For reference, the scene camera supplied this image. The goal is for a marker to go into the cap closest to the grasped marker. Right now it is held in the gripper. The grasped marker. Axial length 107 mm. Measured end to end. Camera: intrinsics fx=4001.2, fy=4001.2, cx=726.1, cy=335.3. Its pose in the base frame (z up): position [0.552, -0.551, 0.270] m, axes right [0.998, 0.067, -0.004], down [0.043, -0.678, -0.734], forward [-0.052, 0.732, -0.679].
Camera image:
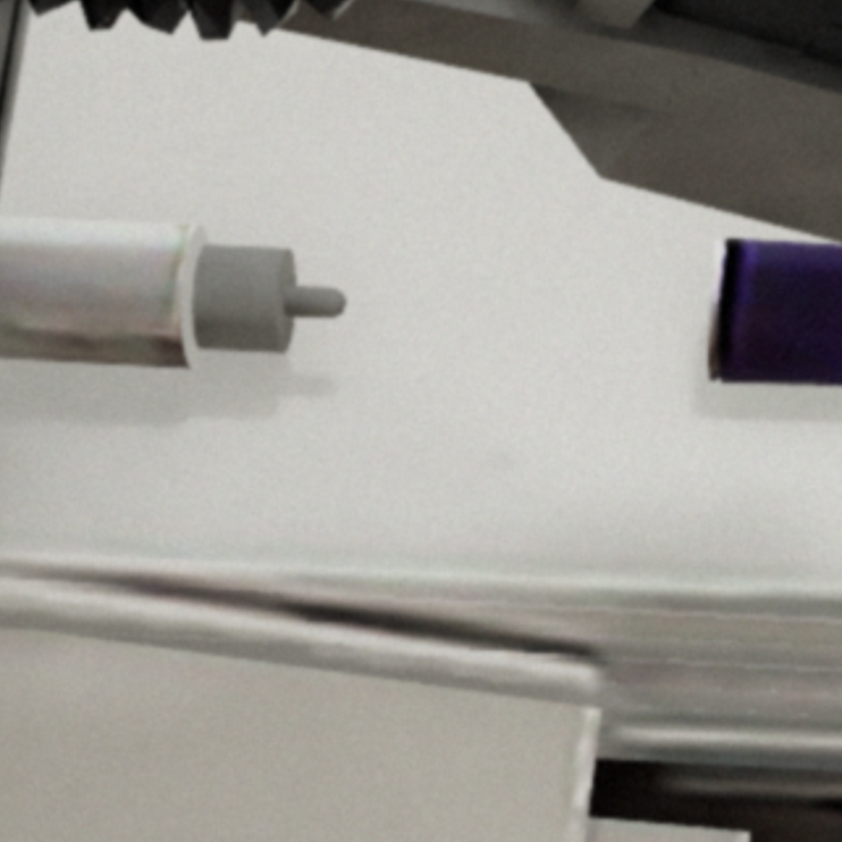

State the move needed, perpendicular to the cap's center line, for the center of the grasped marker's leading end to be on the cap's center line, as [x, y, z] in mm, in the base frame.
[0.0, 4.3, -2.7]

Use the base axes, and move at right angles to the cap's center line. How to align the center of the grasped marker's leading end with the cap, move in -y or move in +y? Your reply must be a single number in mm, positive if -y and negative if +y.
-4.3

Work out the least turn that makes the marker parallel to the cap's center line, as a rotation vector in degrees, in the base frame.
[0, 1, 1]

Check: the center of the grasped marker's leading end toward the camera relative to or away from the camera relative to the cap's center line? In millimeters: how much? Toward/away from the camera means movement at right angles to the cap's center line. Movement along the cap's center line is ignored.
Unclear from this view: probably between 11.0 mm toward and 7.0 mm away. A closer look or another angle would help.

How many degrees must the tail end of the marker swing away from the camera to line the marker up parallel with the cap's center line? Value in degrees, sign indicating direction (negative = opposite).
-1

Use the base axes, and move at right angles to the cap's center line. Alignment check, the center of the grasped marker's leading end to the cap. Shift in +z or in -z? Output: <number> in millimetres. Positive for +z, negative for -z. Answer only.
-2.7
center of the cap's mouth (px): (713, 309)
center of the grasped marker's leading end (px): (346, 303)
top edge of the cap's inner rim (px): (716, 249)
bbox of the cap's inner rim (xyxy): [709, 250, 717, 368]
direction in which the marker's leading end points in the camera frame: [1.00, 0.05, -0.08]
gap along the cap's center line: 32.2 mm
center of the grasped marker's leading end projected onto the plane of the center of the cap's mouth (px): (709, 319)
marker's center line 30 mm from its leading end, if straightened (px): (10, 289)
